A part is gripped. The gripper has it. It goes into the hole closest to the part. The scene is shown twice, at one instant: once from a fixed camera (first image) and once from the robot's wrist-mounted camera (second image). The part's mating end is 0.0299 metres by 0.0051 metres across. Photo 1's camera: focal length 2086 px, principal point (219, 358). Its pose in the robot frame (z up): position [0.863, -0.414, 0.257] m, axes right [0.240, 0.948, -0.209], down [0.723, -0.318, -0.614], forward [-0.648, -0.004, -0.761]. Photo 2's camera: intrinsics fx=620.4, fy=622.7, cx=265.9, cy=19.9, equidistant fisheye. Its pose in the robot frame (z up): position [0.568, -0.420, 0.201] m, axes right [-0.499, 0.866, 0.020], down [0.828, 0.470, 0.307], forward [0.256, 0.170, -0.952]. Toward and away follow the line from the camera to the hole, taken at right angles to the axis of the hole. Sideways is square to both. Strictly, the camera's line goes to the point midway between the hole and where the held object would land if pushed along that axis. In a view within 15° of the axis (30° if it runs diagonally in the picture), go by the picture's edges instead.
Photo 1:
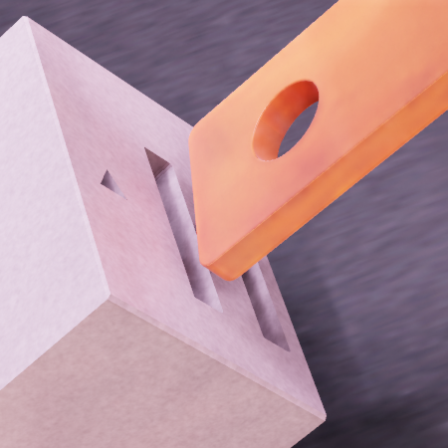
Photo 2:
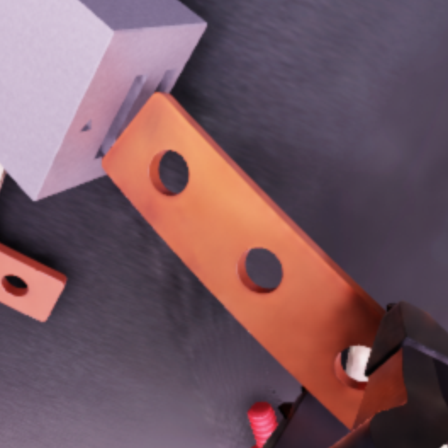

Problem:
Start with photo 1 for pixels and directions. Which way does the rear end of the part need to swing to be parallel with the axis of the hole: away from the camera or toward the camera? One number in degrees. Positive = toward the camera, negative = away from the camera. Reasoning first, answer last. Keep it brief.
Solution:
If it were straight, the part would be seen about 70° from end-on
It's seen about 64° from end-on
Its rear end leans 70 - 64 = 6° toward the camera, so its leading end points away from the camera
Answer: -6
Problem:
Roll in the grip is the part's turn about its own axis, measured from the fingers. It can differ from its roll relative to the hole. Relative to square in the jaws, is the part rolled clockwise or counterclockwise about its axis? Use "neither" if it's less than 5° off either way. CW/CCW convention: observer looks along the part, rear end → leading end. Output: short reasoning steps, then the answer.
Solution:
Across its leading end, its midline runs from (192, 199) to (218, 217)
Square in the fingers, that would run from (192, 202) to (218, 215)
So it's rolled about 10° clockwise
Answer: Clockwise
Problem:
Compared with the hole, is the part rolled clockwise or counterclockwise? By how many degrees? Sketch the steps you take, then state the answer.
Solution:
Across its leading end, its midline runs from (192, 199) to (218, 217)
Matched to the hole, that would run from (192, 201) to (218, 215)
So it's rolled about 9° clockwise
Answer: Clockwise, 9°
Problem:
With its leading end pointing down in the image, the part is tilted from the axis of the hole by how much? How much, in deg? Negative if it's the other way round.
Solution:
-1
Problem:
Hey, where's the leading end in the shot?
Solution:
(205, 208)
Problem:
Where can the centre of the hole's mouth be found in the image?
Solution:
(182, 228)
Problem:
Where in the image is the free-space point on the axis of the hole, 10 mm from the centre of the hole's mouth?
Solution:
(233, 184)
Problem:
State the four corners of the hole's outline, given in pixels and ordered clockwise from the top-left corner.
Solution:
(143, 146), (172, 164), (224, 314), (194, 297)
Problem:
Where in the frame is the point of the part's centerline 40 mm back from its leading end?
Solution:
(414, 34)
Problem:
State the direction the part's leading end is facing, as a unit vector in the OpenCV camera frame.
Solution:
[-0.69, 0.54, 0.48]
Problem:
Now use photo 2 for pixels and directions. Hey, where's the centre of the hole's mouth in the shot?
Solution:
(120, 117)
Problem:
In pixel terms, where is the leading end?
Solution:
(131, 127)
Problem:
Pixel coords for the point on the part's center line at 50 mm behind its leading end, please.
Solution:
(250, 257)
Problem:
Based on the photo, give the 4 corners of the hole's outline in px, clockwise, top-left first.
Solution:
(136, 76), (149, 73), (106, 155), (93, 159)
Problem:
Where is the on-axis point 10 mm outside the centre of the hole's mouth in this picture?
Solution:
(144, 139)
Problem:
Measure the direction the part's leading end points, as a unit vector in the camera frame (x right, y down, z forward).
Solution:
[-0.69, -0.63, 0.36]
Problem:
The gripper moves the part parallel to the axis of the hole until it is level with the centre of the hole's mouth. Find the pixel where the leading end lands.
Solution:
(120, 117)
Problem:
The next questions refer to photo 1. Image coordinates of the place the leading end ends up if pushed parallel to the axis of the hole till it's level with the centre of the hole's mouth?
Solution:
(183, 227)
